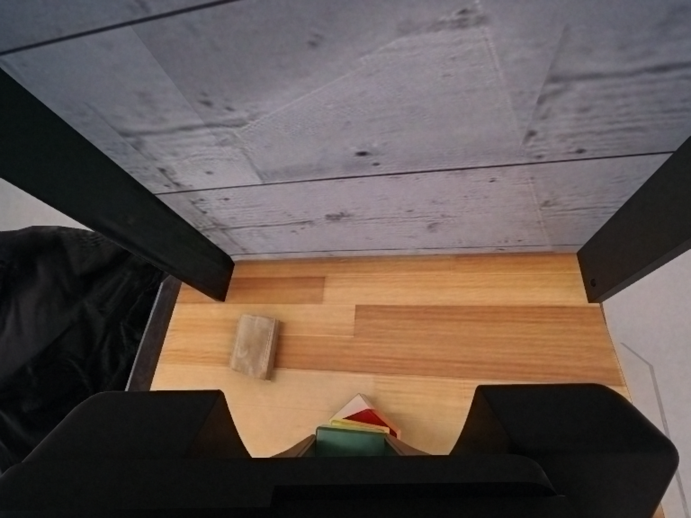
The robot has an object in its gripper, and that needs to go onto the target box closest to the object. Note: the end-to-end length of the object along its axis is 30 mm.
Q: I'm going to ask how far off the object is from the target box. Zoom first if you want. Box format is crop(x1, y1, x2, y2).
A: crop(260, 368, 410, 518)
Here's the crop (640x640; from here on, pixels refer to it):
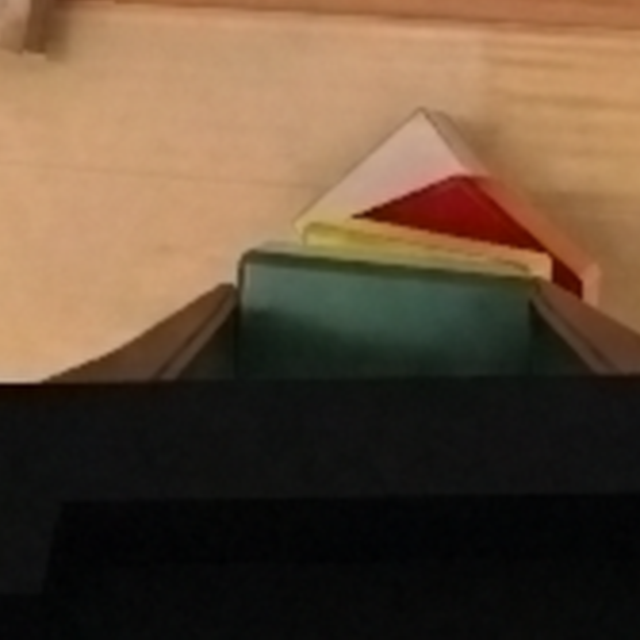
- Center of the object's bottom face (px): (377, 397)
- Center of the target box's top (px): (398, 382)
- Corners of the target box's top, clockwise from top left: (304, 222), (534, 268), (503, 562), (258, 498)
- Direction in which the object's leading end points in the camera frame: [0.00, 0.42, 0.91]
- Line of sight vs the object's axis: 7°
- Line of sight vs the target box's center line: 13°
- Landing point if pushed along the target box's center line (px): (396, 384)

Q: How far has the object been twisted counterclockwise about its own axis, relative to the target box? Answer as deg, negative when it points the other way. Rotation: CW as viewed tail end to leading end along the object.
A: 5

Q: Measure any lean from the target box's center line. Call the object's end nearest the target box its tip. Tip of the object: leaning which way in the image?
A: Left

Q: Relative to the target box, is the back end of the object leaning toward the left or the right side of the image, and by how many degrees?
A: Toward the right side, 12 degrees

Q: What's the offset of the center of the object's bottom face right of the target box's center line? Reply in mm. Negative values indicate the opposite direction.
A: 0
